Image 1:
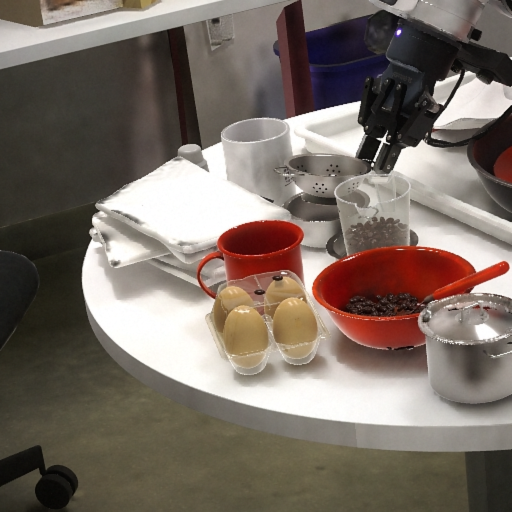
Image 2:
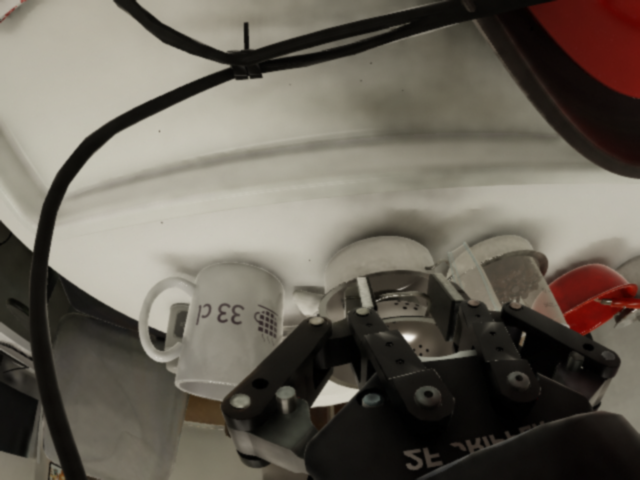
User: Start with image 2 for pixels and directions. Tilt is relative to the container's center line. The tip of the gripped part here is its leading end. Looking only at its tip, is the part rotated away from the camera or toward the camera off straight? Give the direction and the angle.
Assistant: Away from the camera, 11°
